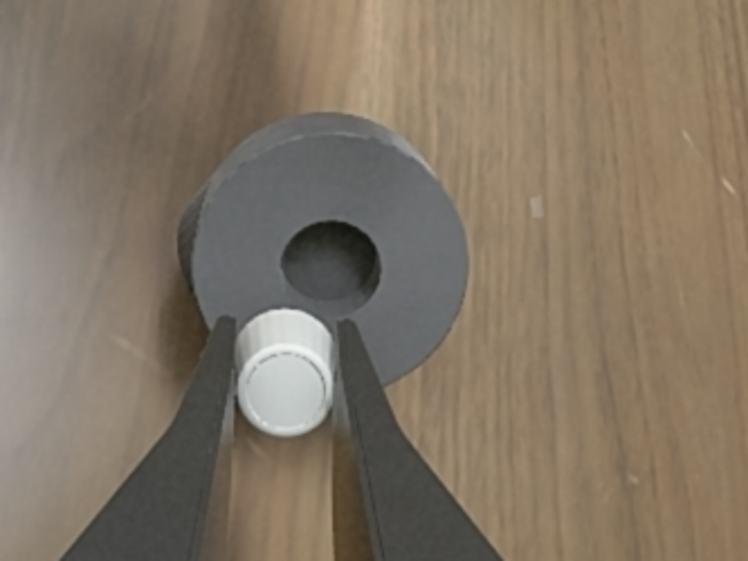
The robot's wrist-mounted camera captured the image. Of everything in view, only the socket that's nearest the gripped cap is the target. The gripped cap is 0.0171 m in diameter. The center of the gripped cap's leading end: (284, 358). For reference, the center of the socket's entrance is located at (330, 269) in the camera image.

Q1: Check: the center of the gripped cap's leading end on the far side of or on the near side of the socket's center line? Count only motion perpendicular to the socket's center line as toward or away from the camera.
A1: Far side
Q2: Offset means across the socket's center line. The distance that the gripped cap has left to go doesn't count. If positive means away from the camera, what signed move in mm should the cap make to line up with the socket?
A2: -3 mm
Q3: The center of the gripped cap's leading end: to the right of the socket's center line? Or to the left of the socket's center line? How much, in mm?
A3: Left, 10 mm
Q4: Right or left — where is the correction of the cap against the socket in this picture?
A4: Right
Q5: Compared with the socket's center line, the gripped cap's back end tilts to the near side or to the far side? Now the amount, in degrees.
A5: Near side, 5.0°
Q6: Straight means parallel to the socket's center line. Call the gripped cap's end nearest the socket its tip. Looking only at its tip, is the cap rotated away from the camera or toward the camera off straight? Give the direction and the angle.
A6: Away from the camera, 5.0°
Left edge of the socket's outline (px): (279, 275)
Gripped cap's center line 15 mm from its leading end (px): (285, 387)
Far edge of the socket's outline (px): (335, 317)
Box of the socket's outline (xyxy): [279, 220, 381, 318]
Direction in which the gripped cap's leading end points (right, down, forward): [-0.01, -0.14, 0.99]
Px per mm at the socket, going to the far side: 4.9
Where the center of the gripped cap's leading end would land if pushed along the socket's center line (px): (281, 292)
